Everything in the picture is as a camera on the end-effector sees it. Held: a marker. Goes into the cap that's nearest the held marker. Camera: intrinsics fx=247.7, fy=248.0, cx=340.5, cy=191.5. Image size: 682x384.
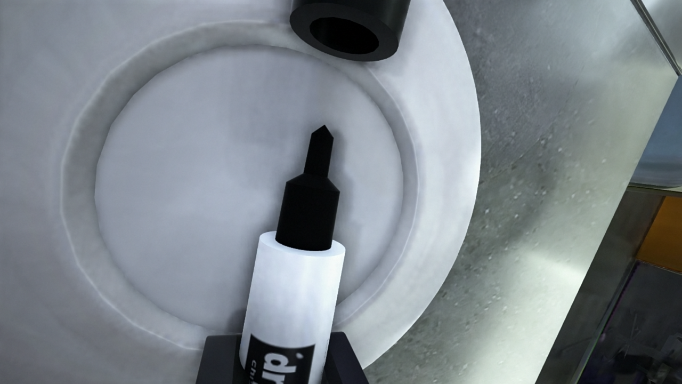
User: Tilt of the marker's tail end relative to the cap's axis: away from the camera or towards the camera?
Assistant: Towards
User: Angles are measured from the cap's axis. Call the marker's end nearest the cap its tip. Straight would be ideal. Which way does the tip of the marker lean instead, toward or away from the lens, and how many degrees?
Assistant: Away from the lens, 6°
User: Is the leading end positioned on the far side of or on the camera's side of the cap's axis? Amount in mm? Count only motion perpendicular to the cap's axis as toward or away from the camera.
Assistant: 4 mm to the far side
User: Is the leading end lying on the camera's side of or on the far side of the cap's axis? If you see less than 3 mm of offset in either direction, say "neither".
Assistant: Far side
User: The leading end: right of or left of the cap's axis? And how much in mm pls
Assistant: 0 mm
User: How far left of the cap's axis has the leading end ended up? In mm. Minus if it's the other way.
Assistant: 0
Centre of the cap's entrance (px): [344, 37]
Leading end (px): [324, 124]
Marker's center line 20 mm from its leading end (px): [304, 236]
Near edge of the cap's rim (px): [348, 19]
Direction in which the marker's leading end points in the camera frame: [0.18, -0.98, -0.04]
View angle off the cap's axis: 67°
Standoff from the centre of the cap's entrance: 13 mm
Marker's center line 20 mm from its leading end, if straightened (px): [303, 232]
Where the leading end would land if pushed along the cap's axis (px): [339, 49]
